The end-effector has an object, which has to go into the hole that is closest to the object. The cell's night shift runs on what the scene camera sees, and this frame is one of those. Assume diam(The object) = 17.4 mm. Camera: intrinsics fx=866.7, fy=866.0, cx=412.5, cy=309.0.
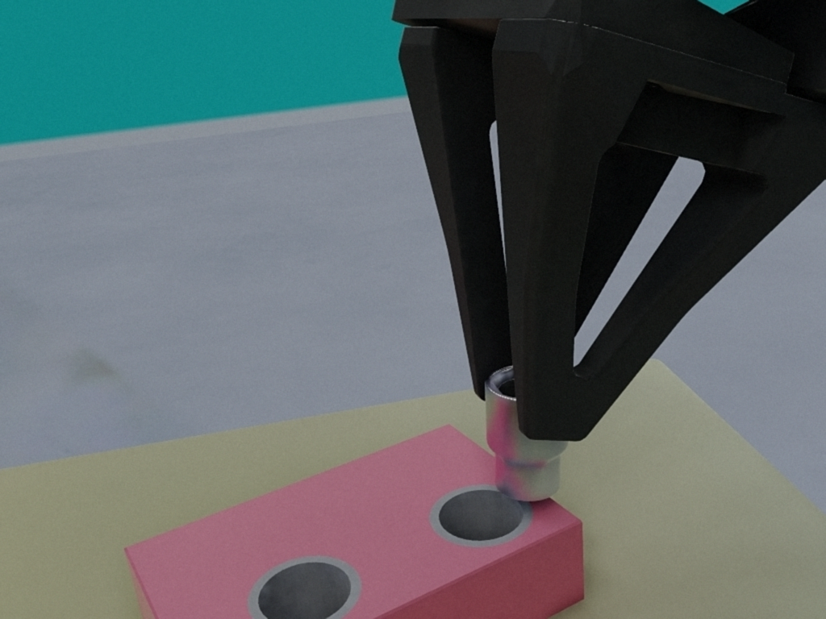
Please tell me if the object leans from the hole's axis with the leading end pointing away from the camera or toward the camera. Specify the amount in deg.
0.8 degrees toward

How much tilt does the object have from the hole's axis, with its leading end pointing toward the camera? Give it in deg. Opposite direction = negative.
0.8

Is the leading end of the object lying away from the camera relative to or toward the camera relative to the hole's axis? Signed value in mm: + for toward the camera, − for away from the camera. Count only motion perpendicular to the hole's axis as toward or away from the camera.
-5.5
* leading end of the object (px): (527, 483)
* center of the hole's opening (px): (480, 514)
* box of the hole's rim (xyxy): [438, 489, 523, 540]
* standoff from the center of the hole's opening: 3.6 mm
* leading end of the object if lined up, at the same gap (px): (479, 500)
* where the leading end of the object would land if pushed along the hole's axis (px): (528, 497)
